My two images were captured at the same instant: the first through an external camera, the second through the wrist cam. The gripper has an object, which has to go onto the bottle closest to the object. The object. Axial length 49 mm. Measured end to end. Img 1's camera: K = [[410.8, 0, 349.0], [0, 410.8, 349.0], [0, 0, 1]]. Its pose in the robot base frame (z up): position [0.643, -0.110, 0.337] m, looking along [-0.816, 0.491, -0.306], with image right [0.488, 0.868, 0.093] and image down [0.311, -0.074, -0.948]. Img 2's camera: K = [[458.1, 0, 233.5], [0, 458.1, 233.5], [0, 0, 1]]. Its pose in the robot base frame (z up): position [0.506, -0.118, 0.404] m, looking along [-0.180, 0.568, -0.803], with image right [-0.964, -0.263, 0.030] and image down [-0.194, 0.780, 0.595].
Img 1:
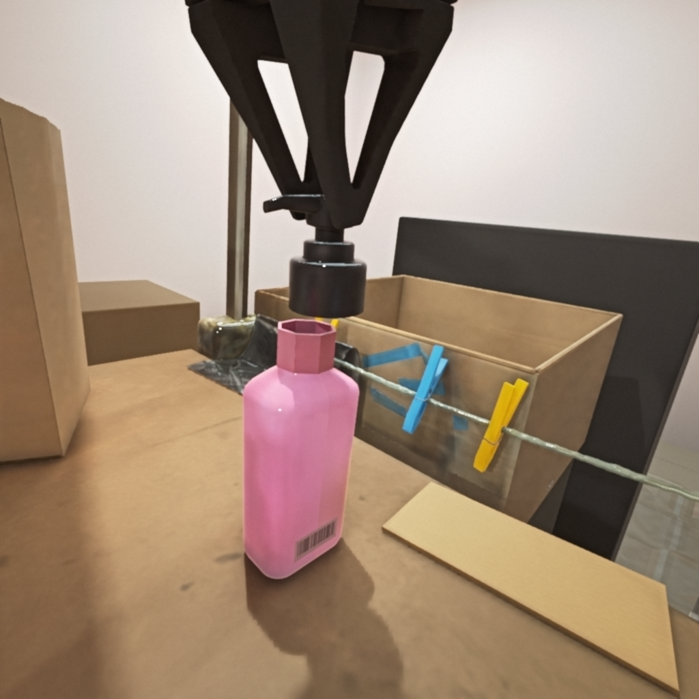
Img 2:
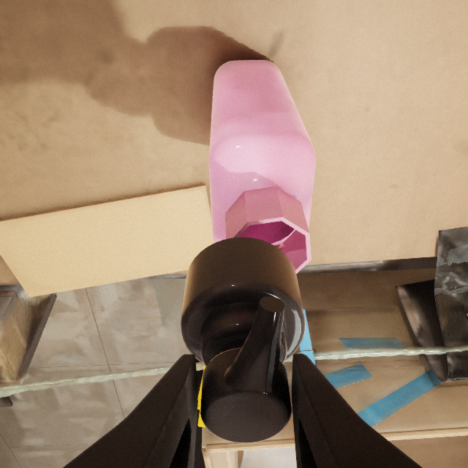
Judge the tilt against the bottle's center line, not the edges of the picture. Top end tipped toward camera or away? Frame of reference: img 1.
toward
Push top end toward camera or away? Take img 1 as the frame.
away
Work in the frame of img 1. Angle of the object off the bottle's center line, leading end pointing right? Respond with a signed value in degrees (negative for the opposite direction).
2
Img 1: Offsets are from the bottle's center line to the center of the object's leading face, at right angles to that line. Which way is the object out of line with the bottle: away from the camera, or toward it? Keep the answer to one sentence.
It is out of line toward the camera.
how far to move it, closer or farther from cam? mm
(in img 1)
farther, 5.6 mm
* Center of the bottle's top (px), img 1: [307, 326]
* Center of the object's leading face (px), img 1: [326, 307]
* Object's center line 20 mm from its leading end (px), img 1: [328, 264]
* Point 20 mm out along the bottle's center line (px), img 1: [309, 286]
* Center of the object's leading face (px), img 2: [241, 283]
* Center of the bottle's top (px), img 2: [269, 252]
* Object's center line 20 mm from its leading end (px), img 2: [243, 327]
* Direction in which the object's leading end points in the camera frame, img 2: [-0.01, -0.54, 0.84]
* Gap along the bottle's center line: 11.7 mm
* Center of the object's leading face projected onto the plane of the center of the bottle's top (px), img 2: [240, 259]
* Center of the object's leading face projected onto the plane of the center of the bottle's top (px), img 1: [324, 331]
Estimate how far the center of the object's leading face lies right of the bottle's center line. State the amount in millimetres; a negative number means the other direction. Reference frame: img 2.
-10.1
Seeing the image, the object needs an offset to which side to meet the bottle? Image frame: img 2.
The right
